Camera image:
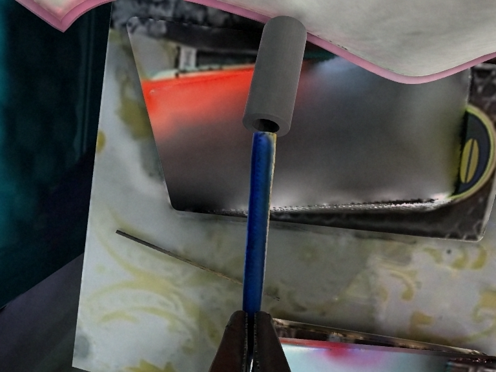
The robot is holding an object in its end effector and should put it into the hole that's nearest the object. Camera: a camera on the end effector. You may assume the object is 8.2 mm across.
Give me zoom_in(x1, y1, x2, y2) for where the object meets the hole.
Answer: zoom_in(200, 100, 330, 230)
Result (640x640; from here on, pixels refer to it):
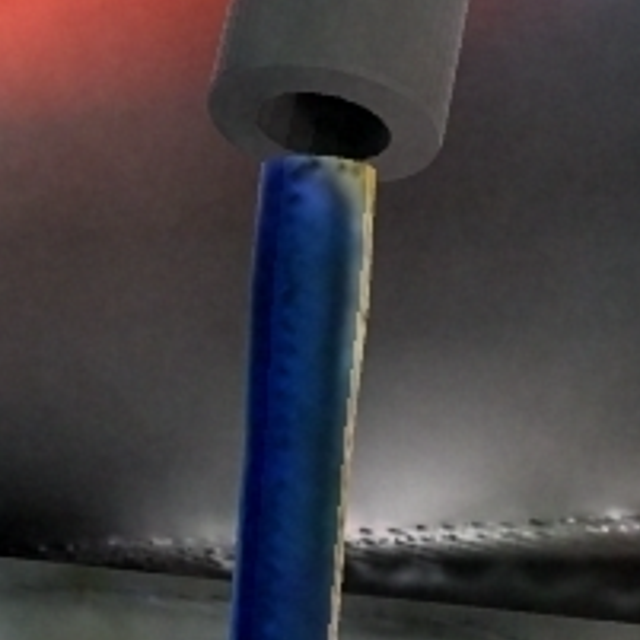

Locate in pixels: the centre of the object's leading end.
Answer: (318, 168)

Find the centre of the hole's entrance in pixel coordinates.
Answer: (322, 128)

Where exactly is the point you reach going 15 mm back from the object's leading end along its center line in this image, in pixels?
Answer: (301, 383)

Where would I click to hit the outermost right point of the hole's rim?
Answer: (391, 142)

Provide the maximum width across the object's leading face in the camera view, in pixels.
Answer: 115

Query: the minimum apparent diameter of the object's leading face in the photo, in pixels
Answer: 26

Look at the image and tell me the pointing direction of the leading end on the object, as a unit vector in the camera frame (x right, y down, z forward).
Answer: [0.08, -1.00, 0.04]

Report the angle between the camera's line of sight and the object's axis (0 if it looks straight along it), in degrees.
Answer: 77

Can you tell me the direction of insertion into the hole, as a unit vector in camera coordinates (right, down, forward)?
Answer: [0.20, -0.94, 0.26]

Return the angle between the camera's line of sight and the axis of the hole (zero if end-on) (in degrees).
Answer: 63

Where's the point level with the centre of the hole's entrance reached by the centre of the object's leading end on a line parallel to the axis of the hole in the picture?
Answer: (329, 116)

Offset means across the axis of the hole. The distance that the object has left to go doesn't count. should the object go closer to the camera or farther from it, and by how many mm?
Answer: farther from the camera, 2.0 mm

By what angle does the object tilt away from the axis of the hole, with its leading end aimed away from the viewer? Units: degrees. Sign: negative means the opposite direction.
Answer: -13

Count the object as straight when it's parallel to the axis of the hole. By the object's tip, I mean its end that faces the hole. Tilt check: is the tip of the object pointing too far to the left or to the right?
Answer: left

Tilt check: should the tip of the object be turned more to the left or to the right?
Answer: right
